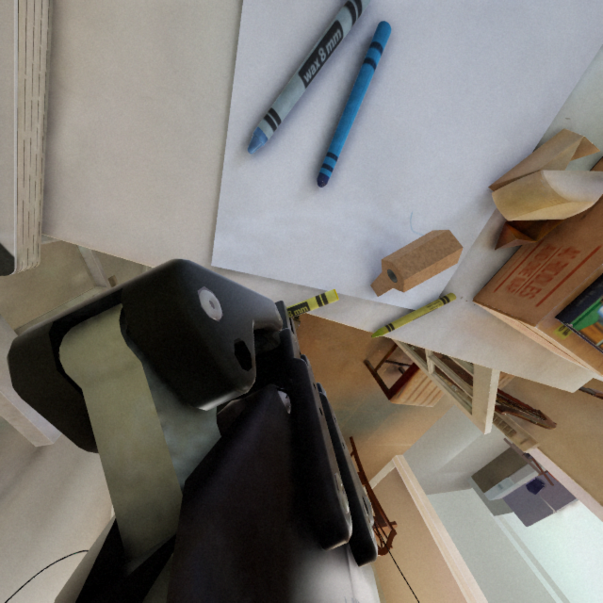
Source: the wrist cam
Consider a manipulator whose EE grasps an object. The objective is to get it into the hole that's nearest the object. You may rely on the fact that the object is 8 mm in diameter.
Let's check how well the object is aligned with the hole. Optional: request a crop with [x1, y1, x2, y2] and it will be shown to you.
[270, 220, 420, 370]
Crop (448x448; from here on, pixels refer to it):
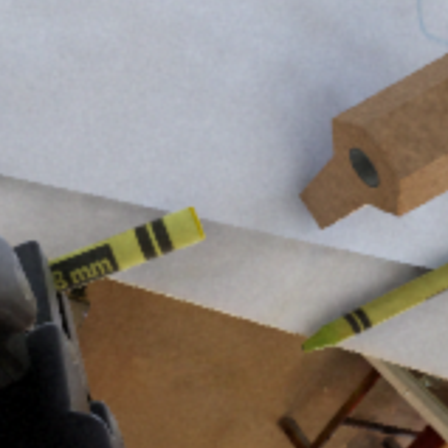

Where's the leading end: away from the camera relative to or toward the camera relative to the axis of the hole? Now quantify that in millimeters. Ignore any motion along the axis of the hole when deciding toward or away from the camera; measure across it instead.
toward, 0.5 mm

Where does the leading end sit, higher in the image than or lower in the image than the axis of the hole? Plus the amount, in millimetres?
higher, 7.1 mm

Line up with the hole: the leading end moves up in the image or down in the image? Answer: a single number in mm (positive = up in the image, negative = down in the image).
-7.1

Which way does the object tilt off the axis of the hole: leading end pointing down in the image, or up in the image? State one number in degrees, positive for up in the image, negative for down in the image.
-8.8

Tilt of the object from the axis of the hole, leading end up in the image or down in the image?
down

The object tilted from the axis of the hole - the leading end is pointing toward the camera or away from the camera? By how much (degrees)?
toward, 4.6 deg

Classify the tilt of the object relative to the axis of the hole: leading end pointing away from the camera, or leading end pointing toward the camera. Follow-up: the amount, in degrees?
toward, 4.6 deg

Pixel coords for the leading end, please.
(199, 222)

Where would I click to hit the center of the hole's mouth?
(363, 167)

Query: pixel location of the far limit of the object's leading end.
(199, 223)

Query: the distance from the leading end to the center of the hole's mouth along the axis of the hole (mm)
36.2 mm

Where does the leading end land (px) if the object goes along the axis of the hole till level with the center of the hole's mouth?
(347, 139)

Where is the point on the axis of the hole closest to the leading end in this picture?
(215, 250)

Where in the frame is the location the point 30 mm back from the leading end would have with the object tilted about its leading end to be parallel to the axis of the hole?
(80, 288)
